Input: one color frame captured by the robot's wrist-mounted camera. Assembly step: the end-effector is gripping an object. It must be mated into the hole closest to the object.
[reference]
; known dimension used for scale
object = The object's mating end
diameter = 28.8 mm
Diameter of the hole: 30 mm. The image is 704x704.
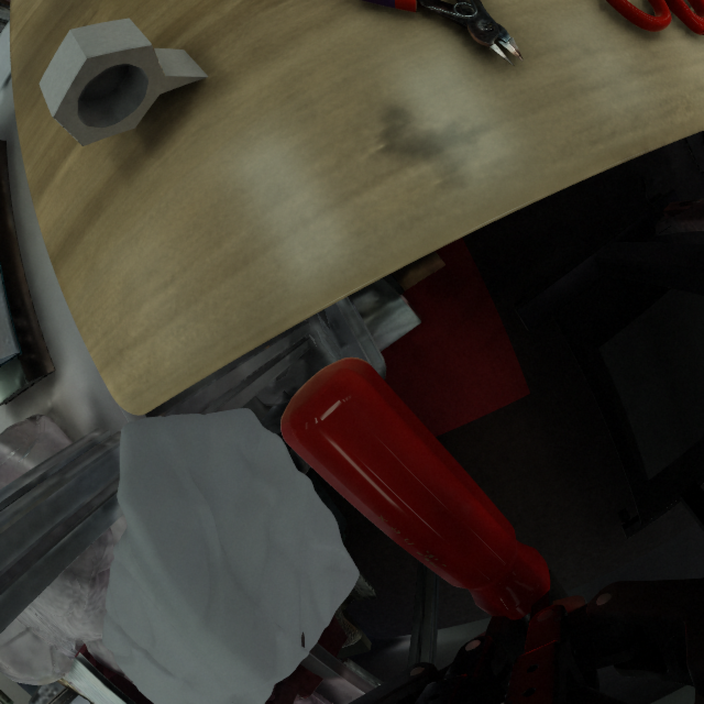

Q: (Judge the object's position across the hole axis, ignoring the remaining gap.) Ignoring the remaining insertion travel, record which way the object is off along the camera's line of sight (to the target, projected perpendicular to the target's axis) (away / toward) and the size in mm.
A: Toward, 14.0 mm
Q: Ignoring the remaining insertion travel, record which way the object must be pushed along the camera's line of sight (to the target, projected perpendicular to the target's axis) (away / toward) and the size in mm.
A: Away, 14.0 mm
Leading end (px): (307, 381)
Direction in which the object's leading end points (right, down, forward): [-0.67, -0.74, -0.12]
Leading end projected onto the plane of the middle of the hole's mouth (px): (96, 77)
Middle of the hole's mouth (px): (113, 97)
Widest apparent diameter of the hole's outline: 80 px
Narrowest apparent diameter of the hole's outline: 51 px
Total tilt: 5°
